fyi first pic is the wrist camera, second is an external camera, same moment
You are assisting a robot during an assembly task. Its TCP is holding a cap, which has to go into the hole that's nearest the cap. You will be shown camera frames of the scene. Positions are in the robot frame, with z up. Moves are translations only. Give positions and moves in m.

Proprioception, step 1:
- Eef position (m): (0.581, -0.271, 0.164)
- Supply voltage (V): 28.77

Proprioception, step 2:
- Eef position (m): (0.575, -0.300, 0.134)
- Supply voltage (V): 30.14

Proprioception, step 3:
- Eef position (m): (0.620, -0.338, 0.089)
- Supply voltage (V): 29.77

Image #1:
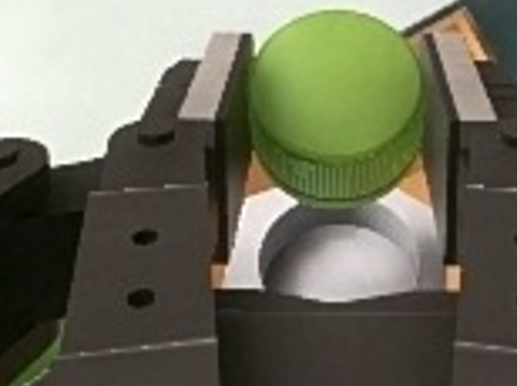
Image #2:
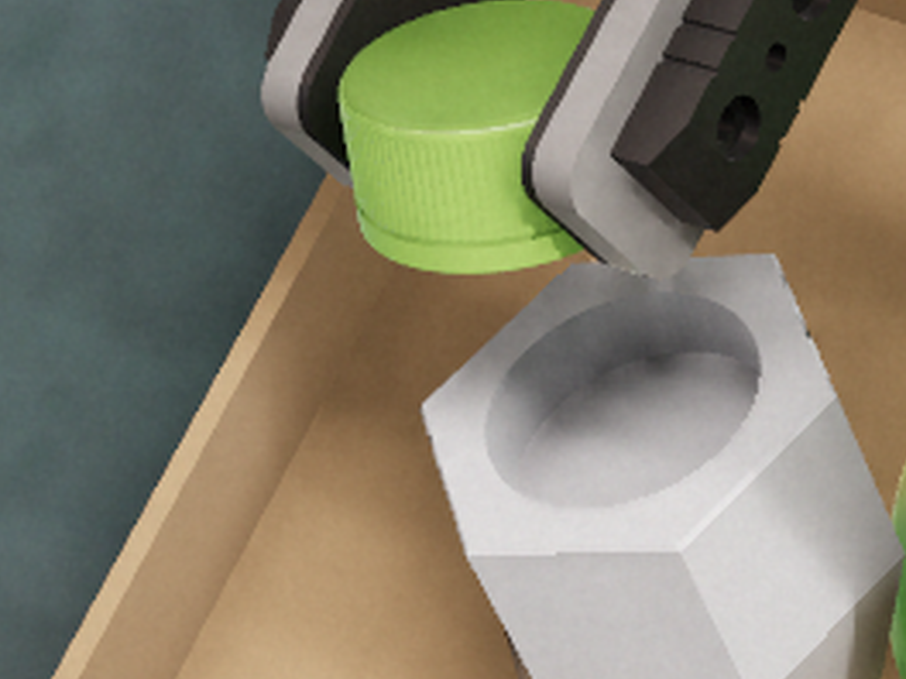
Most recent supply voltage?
29.77 V
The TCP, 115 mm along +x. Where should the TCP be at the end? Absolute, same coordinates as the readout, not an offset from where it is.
(0.735, -0.338, 0.089)
